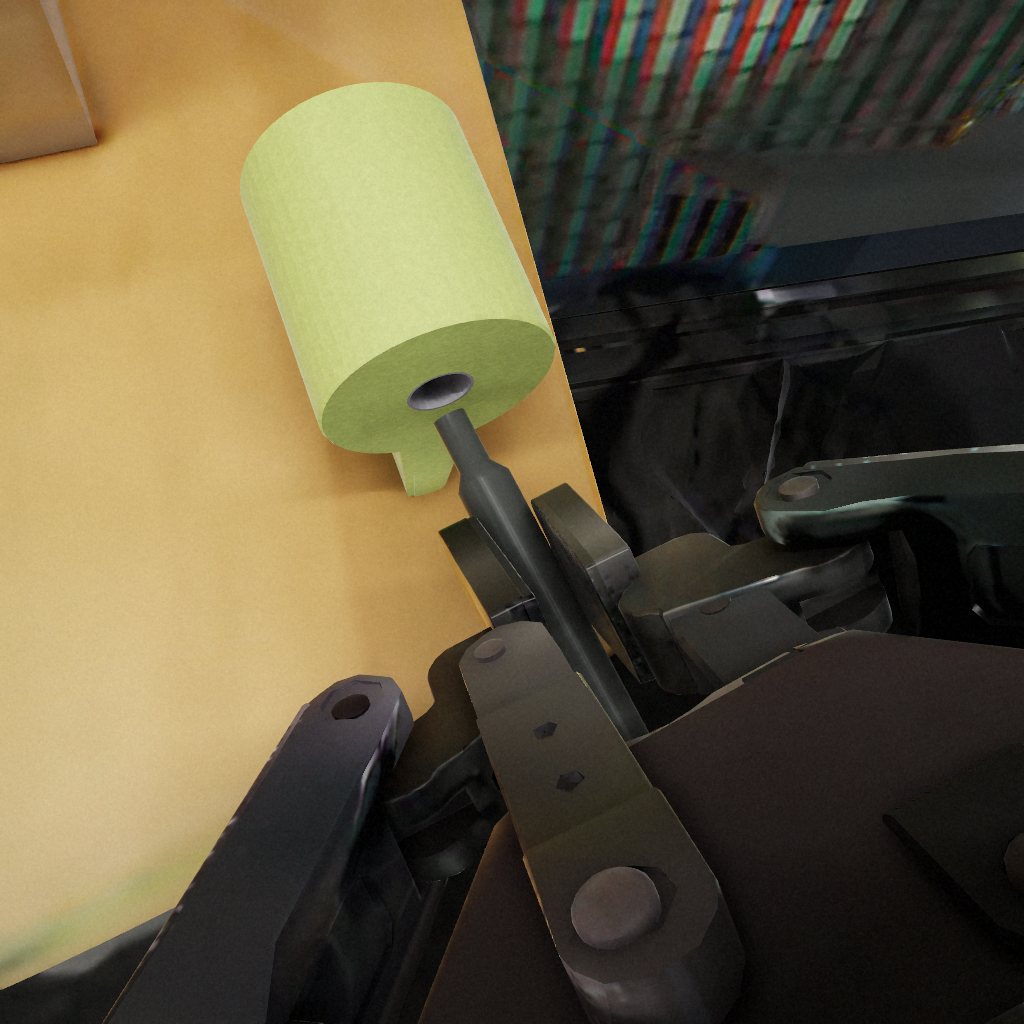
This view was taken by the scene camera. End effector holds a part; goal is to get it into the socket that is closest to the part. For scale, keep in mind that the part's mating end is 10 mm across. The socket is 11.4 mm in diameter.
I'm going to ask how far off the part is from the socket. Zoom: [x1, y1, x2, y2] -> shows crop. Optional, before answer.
[340, 310, 620, 590]
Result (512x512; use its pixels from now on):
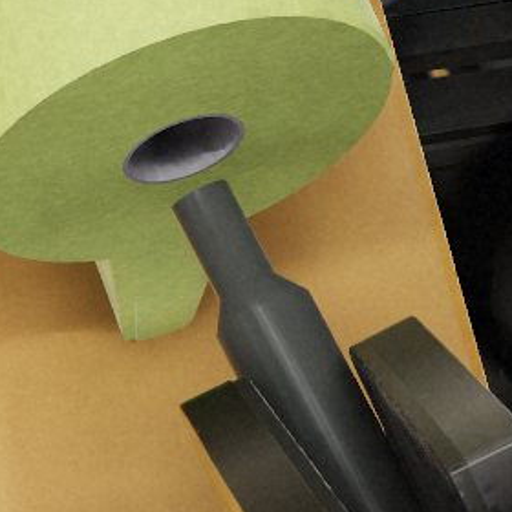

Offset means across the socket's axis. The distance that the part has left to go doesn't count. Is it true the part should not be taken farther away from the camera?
No

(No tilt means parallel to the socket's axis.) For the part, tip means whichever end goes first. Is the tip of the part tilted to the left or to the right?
The tip is tilted to the left.

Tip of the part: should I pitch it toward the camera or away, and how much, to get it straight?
Away, 12°

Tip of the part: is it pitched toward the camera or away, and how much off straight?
Toward, 12°

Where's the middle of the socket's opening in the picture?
[184, 149]

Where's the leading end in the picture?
[199, 195]

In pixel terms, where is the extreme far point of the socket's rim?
[193, 173]

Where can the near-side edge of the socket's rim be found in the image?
[174, 124]

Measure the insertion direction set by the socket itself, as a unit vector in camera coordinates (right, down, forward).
[-0.35, -0.88, 0.30]

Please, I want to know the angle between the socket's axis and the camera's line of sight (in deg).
64 degrees

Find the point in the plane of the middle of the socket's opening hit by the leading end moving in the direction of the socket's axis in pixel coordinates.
[180, 148]
